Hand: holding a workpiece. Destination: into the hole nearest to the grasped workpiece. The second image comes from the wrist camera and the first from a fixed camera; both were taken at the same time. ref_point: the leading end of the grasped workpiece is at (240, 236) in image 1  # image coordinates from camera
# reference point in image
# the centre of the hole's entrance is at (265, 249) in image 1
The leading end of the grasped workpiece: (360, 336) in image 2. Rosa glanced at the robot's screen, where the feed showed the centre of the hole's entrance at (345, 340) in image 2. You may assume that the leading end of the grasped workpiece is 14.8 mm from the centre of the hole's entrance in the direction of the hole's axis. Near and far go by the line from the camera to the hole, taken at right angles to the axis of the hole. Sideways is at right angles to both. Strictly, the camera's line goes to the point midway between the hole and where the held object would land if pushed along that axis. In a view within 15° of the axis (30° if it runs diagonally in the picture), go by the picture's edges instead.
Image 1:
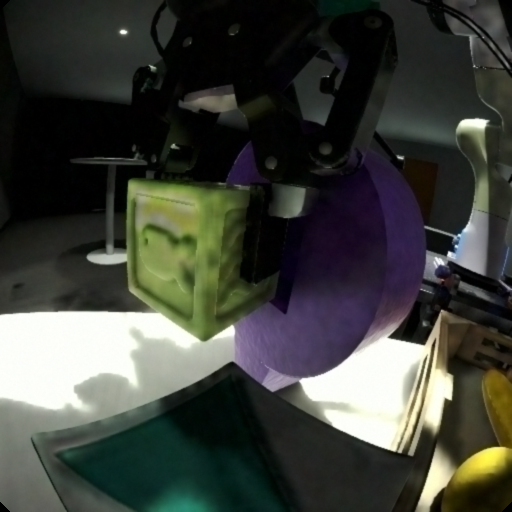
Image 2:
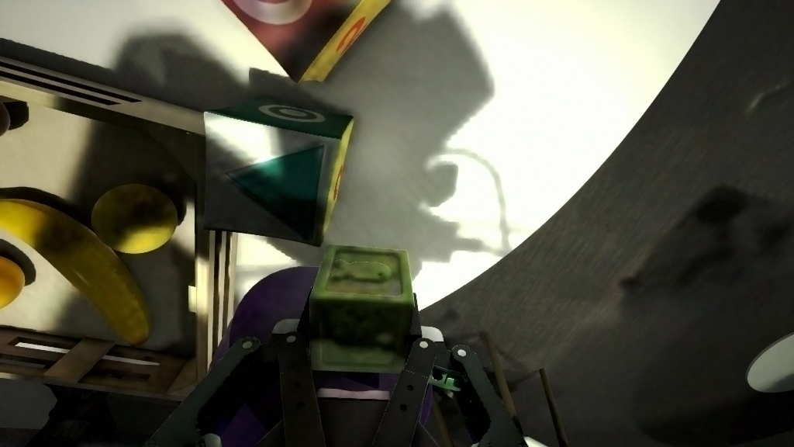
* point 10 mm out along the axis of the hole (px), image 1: (250, 250)
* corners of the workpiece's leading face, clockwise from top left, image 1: (210, 181), (294, 194), (275, 298), (202, 267)
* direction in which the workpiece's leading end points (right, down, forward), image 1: [0.54, -0.18, 0.82]
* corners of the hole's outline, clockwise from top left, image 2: (317, 298), (379, 324), (378, 389), (299, 361)
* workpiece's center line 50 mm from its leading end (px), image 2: (365, 275)
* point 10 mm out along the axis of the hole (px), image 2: (352, 331)
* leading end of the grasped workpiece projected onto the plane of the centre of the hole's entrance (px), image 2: (350, 350)
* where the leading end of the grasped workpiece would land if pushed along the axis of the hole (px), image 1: (263, 236)
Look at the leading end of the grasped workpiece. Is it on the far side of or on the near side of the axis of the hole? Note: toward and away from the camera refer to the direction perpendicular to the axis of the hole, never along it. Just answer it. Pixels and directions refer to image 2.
near side
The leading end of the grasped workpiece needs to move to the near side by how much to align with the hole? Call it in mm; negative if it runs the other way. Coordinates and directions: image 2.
-4.4
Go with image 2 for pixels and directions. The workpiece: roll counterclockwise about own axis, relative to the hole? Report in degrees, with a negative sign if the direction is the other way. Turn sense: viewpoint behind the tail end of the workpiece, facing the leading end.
0
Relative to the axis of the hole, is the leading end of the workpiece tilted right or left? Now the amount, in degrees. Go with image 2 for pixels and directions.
right, 23°
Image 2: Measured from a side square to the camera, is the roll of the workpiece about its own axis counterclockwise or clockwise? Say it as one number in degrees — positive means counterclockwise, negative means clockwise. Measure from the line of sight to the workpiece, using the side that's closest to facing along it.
-1
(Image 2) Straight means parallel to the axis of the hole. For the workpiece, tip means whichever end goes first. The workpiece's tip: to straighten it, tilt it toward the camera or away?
Toward, by 10°.
